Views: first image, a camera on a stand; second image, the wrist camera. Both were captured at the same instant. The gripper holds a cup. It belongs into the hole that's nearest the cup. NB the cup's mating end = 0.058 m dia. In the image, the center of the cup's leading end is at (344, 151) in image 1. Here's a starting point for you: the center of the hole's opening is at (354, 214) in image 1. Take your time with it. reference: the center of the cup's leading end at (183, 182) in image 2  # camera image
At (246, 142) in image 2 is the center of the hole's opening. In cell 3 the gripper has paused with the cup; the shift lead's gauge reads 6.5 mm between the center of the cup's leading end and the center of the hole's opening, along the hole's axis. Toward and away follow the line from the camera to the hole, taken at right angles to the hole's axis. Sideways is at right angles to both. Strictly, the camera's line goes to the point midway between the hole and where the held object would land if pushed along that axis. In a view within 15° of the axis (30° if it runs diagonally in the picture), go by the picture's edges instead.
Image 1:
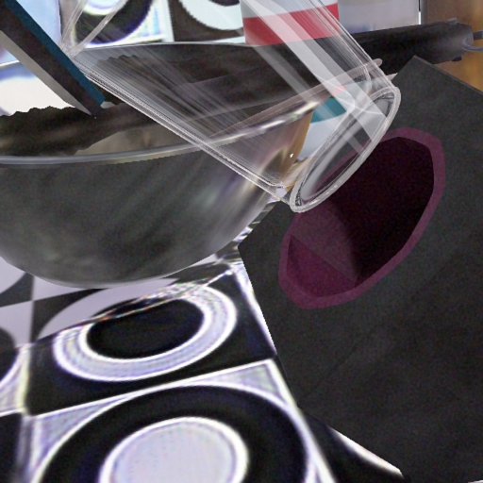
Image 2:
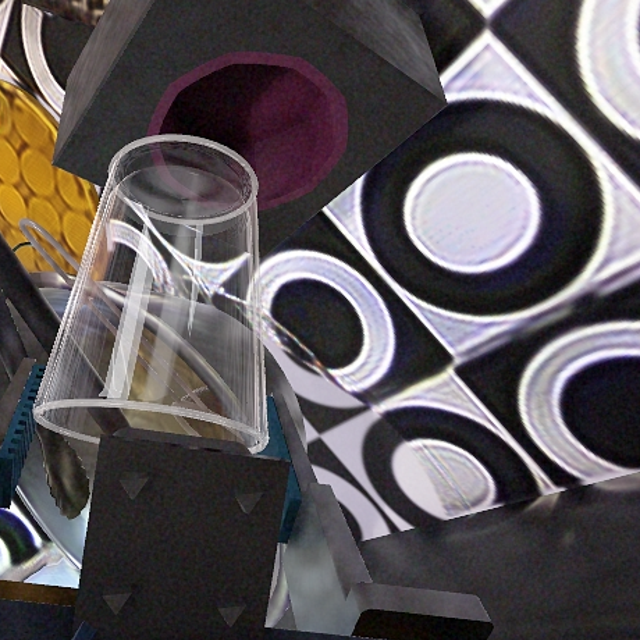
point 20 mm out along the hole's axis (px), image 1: (310, 178)
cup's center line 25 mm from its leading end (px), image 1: (287, 102)
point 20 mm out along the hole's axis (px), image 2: (249, 185)
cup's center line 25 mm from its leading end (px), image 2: (174, 245)
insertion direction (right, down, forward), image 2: [0.03, -0.85, 0.53]
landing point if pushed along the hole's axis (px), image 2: (183, 168)
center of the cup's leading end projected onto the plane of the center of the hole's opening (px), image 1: (357, 162)

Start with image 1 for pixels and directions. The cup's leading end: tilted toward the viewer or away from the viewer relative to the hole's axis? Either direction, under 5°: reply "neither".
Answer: toward

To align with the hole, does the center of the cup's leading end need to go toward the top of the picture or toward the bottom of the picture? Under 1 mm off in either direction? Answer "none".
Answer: down

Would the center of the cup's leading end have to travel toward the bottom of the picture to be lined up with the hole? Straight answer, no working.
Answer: yes

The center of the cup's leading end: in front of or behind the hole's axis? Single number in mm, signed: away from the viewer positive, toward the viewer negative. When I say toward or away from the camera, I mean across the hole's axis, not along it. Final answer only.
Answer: 20.5

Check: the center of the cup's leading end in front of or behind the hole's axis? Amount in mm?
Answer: 20.5 mm behind

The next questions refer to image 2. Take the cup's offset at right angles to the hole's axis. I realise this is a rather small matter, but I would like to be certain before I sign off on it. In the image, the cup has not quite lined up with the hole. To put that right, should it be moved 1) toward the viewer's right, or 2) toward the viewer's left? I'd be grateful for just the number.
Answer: 1
